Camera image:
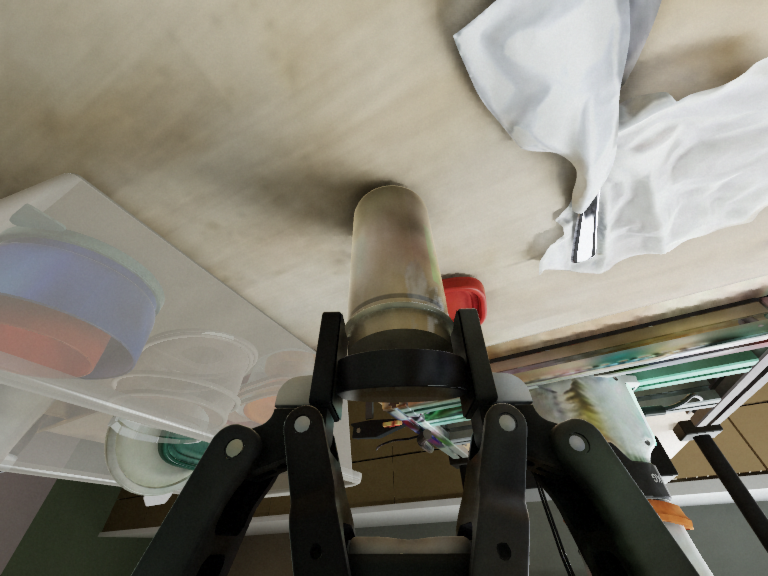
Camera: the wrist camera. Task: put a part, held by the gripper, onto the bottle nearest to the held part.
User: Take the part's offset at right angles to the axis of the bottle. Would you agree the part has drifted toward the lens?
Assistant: Yes

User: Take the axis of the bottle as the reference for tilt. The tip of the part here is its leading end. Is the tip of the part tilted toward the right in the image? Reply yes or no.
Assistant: yes

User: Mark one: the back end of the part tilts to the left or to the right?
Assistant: left

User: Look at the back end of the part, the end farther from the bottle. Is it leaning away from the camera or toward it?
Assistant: Away

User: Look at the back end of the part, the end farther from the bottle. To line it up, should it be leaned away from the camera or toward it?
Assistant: Toward it

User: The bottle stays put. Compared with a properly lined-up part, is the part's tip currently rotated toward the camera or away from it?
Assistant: The tip is rotated 15° toward the camera.
